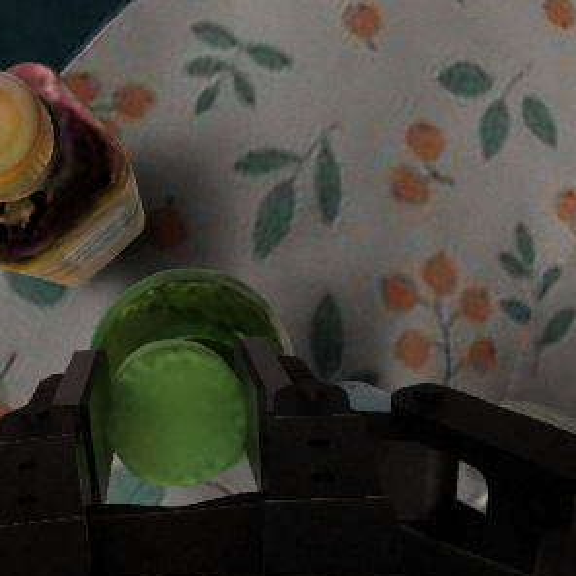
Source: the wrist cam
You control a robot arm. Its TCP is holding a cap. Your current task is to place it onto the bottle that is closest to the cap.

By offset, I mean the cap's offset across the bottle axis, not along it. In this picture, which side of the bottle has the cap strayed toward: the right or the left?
It has strayed toward the left.
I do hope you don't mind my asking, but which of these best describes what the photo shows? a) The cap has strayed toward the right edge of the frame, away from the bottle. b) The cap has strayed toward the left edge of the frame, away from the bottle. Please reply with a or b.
b
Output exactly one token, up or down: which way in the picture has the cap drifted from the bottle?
down
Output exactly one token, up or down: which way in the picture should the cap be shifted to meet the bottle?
up
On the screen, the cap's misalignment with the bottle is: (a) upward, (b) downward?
(b) downward
